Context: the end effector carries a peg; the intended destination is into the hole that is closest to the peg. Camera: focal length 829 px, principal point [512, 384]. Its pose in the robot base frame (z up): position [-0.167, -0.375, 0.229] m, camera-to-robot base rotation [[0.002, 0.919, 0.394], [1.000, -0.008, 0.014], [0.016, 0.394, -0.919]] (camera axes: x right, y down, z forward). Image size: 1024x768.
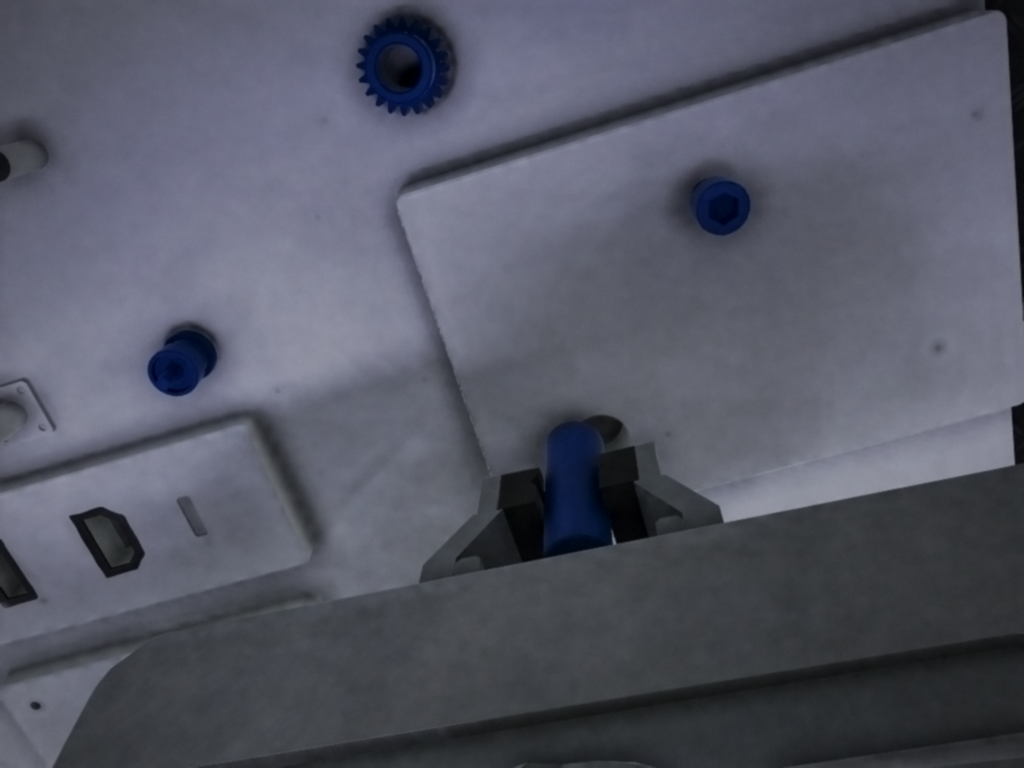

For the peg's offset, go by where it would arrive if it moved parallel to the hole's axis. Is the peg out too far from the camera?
No
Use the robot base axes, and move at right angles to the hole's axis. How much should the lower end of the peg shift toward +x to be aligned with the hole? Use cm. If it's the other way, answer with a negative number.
0.17
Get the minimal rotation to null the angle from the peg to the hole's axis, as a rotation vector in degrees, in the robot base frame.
[-4, -6, 0]
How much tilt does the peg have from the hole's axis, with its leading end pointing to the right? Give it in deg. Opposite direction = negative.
5
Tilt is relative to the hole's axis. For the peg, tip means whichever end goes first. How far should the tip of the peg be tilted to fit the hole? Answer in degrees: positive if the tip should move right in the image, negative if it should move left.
-5°
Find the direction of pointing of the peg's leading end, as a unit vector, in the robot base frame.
[-0.10, 0.06, -0.99]
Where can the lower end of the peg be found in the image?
[574, 445]
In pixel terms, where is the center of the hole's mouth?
[600, 442]
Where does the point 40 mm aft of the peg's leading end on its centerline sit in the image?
[577, 538]
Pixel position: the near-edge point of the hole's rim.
[594, 416]
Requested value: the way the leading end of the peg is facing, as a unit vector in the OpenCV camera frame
[0.05, -0.48, 0.87]
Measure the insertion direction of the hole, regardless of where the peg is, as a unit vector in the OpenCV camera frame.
[-0.02, -0.39, 0.92]
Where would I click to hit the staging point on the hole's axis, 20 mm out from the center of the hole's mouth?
[608, 477]
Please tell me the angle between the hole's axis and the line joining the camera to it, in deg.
28 deg
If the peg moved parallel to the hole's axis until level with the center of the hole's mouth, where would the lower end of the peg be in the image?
[572, 437]
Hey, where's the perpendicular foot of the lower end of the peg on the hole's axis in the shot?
[602, 450]
